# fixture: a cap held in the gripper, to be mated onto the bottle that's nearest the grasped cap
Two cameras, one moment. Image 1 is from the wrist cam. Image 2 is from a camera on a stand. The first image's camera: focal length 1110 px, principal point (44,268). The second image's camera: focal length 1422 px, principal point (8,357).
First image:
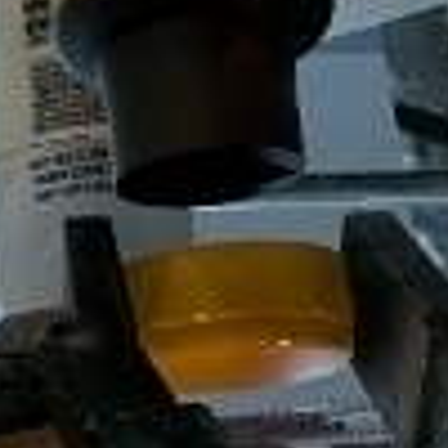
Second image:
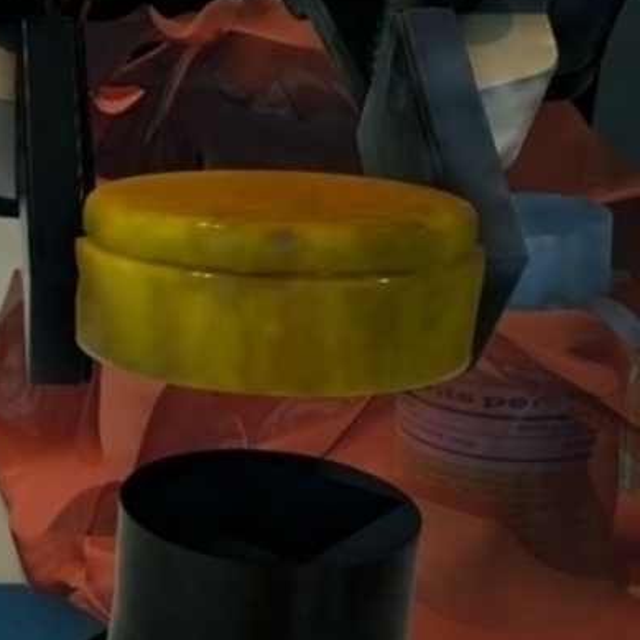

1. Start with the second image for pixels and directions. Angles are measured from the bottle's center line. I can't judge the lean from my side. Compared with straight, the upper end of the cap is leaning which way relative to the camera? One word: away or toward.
away
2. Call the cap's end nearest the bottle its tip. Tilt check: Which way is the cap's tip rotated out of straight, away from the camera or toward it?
The tip is rotated 2° toward the camera.
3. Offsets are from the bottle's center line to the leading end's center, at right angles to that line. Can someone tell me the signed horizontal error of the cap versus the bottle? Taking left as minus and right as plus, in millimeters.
-1 mm
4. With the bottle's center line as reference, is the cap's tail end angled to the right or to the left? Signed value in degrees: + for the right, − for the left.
-1
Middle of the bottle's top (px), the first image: (209,179)
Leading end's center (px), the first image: (218,278)
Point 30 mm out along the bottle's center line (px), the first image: (229,360)
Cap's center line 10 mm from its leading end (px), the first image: (224,340)
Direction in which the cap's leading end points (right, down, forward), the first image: [-0.06, -0.96, 0.28]
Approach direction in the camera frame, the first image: [-0.07, -0.97, 0.24]
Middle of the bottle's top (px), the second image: (268,501)
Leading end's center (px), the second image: (268,341)
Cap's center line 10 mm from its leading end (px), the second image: (274,245)
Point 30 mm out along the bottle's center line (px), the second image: (290,223)
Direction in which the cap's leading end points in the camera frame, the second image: [-0.01, 0.96, 0.26]
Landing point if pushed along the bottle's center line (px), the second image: (257,493)
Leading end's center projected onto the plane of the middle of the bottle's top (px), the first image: (206,176)
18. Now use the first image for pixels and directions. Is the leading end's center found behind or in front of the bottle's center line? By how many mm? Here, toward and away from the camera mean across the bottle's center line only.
In front, 2 mm
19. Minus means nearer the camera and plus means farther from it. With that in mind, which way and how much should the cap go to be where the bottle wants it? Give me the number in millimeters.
+2 mm
